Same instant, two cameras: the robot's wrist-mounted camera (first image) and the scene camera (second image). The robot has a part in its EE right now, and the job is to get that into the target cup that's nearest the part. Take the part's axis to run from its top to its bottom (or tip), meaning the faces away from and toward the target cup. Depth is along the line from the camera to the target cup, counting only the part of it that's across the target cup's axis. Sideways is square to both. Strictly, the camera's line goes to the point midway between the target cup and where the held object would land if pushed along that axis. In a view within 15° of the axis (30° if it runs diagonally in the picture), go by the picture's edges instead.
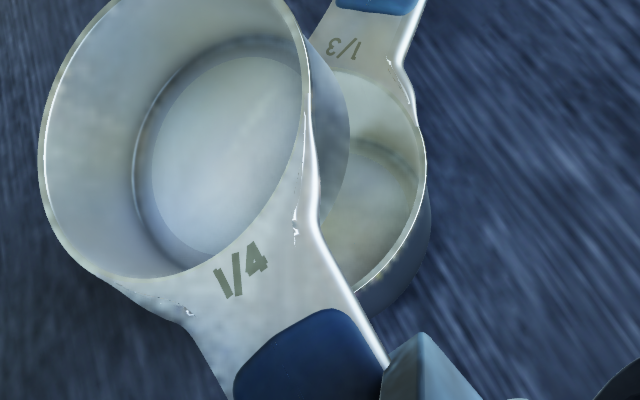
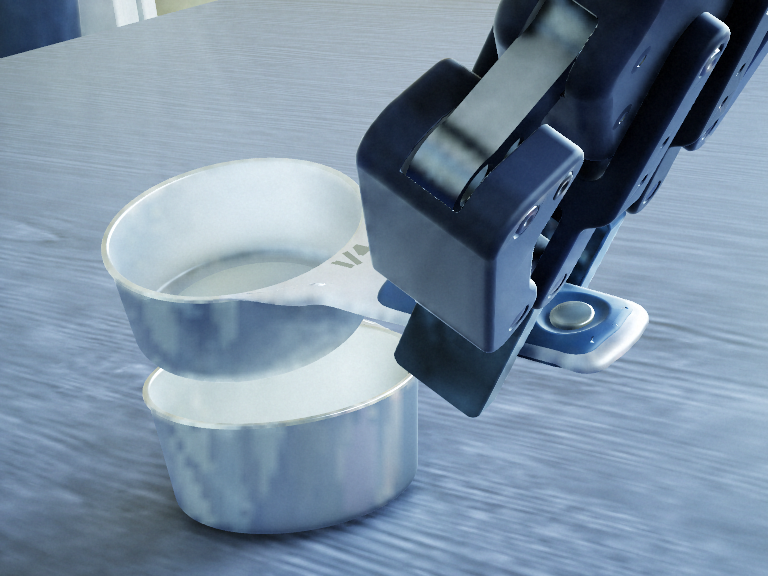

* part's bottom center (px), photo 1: [234, 154]
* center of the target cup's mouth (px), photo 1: [284, 180]
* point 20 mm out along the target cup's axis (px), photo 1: [248, 136]
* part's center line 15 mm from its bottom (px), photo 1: [192, 134]
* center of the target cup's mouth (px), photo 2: [282, 370]
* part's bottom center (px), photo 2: [252, 316]
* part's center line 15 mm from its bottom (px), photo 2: [241, 261]
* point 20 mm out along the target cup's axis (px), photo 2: [271, 289]
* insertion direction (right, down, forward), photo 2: [0.11, 0.94, 0.31]
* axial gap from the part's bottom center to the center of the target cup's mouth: 15.0 mm
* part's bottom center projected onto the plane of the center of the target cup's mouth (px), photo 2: [261, 376]
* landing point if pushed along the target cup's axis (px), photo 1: [263, 186]
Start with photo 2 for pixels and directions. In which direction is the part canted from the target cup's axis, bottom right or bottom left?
right
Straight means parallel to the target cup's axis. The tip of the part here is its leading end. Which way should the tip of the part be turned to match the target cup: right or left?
Left
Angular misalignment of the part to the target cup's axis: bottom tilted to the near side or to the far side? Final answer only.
far side
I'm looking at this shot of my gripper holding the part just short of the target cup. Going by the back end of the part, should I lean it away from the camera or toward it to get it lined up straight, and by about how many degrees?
Away from the camera, 14°
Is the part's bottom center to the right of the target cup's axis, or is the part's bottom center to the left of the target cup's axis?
left
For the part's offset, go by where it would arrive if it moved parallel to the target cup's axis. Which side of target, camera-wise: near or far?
Near.
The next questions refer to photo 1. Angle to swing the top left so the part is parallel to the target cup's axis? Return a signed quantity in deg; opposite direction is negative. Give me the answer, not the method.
-13
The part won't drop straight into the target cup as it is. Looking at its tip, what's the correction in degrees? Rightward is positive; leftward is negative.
-13°
